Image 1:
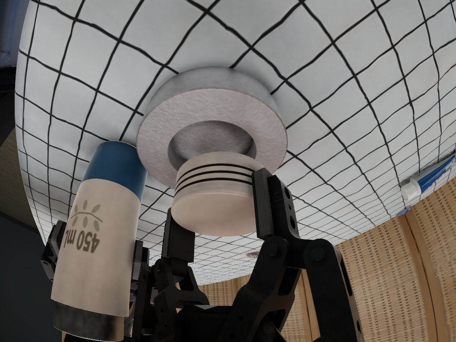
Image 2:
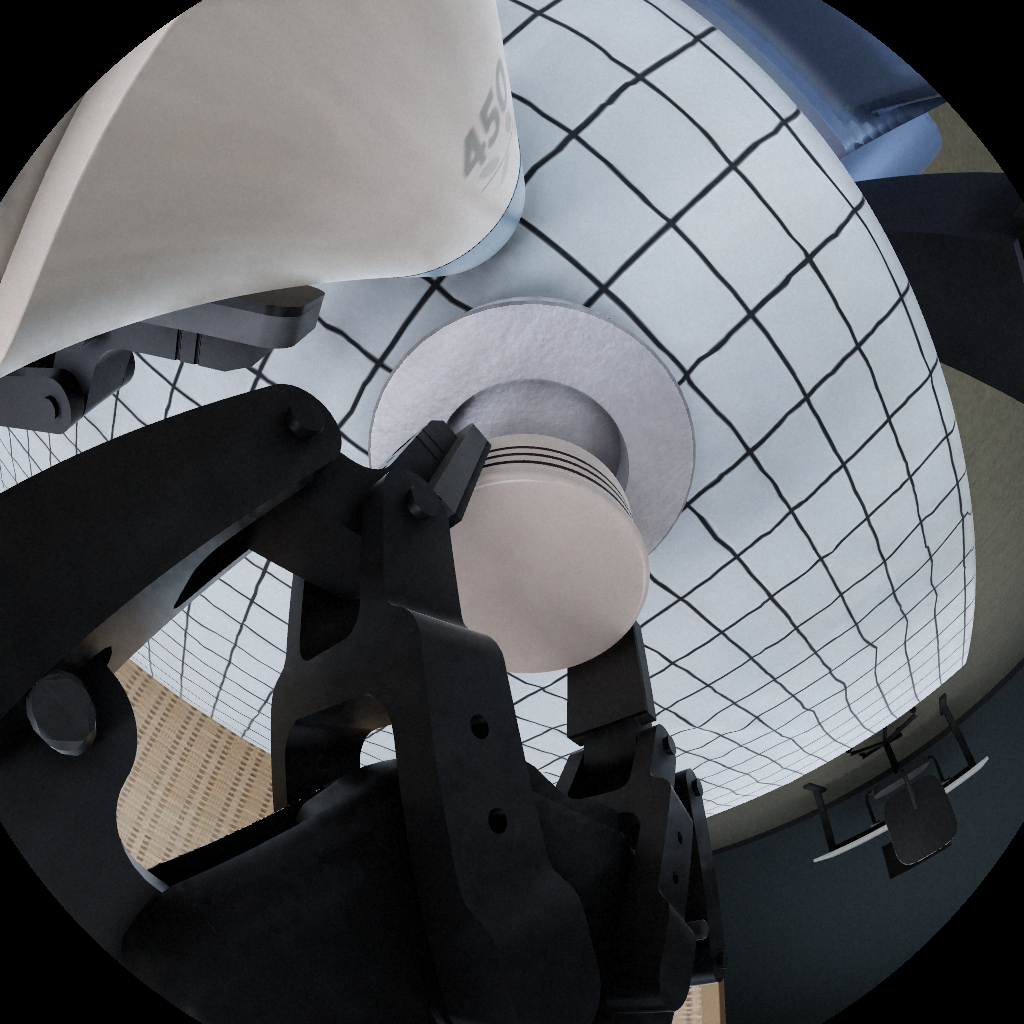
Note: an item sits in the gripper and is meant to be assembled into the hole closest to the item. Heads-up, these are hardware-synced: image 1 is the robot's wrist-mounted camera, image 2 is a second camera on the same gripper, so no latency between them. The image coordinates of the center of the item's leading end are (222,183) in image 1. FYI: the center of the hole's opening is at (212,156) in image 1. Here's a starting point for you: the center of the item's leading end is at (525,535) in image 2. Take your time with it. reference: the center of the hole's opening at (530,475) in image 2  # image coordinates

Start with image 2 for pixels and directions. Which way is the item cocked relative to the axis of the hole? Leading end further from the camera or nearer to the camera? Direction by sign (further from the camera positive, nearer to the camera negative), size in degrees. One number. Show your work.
Leading end at (525,535)
20 mm back along its center line: (523,577)
If it were straight, that would be at (523,580)
The difference has a component of 3.6 px nearer to the camera
At about 2.9 px/mm, that's 3.6 / 2.9 = 1.2 mm
Its back end leans asin(1.2 / 20) = 3° that way, so its leading end points further from the camera
=> 3

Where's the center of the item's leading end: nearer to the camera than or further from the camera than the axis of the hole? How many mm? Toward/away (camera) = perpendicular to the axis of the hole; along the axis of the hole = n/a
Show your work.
Image 2: leading end at (525,535), hole at (530,475)
Image 1: leading end at (222,183), hole at (212,156)
Let g be the gap along the axis, d the offset away from image 2's camera, and s the offset to the right in image 2
s ≈ -0.6 mm
In image 2 it looks 17.9 mm out along the axis: 0.46 g + 0.89 d = 17.9
In image 1 it looks 18.8 mm out along the axis: 0.73 g - 0.01 d - 0.68 s = 18.8
Solving: g = 25.3 mm, d = 7.0 mm
=> Further, 7.0 mm
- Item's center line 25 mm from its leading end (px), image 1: (222,216)
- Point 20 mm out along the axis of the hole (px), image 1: (212,177)
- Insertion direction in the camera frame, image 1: [-0.06, -0.78, 0.63]
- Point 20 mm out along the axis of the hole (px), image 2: (529,506)
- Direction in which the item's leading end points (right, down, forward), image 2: [0.07, -0.48, 0.88]
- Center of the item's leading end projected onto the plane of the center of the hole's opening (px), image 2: (528,493)
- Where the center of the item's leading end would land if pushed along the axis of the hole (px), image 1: (221,156)

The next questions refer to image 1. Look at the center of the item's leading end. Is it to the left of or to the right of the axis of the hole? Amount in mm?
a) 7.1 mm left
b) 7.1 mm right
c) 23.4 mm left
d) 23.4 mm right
b

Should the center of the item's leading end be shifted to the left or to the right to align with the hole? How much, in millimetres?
Left, 7.1 mm
